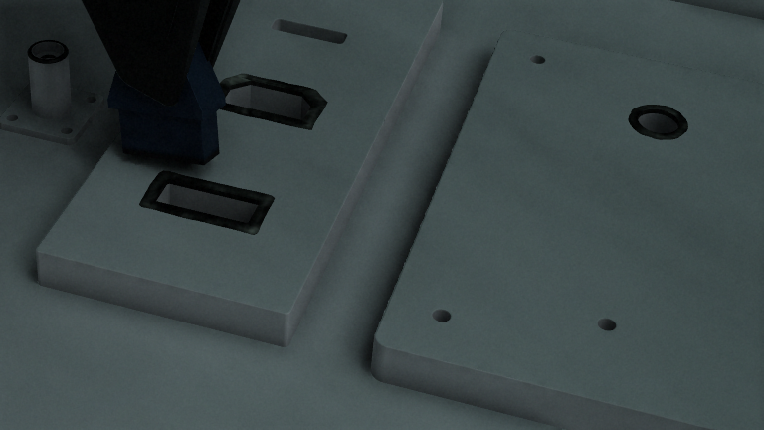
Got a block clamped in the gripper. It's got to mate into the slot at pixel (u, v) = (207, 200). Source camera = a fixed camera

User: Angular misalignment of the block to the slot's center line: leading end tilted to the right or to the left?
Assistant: Right
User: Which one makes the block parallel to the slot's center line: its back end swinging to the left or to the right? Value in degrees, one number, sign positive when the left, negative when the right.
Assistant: -4.3
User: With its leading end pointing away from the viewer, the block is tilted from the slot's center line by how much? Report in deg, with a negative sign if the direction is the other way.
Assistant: -14.4
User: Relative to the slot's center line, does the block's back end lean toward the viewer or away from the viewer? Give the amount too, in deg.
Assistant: Away, 14.4 degrees
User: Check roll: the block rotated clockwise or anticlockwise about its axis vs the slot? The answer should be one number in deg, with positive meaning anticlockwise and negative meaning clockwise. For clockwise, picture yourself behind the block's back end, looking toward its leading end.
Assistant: -7.2
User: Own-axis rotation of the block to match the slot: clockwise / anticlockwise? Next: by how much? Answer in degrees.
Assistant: Anticlockwise, 7.2 degrees
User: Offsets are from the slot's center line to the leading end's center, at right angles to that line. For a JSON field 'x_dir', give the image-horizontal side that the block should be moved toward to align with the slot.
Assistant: right
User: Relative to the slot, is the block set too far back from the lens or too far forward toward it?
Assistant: Too far back from the lens, 11 mm.
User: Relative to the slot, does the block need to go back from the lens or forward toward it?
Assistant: Forward toward the lens, 11 mm.
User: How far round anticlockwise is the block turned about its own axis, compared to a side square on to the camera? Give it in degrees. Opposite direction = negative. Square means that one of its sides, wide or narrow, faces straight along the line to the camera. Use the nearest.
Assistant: -31.4
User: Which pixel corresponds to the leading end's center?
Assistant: x=171, y=153
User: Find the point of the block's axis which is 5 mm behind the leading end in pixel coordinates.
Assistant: x=169, y=130
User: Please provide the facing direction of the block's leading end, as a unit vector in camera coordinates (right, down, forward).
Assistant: [0.02, 0.91, 0.42]
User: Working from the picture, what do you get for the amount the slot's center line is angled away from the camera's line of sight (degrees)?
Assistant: 51.4 degrees
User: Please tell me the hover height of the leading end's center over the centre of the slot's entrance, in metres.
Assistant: 0.003 m
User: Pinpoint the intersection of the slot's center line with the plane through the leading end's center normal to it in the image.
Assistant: x=207, y=187
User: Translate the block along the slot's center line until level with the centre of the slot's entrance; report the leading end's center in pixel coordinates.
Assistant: x=171, y=166
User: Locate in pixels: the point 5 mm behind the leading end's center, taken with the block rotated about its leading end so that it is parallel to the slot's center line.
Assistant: x=170, y=133
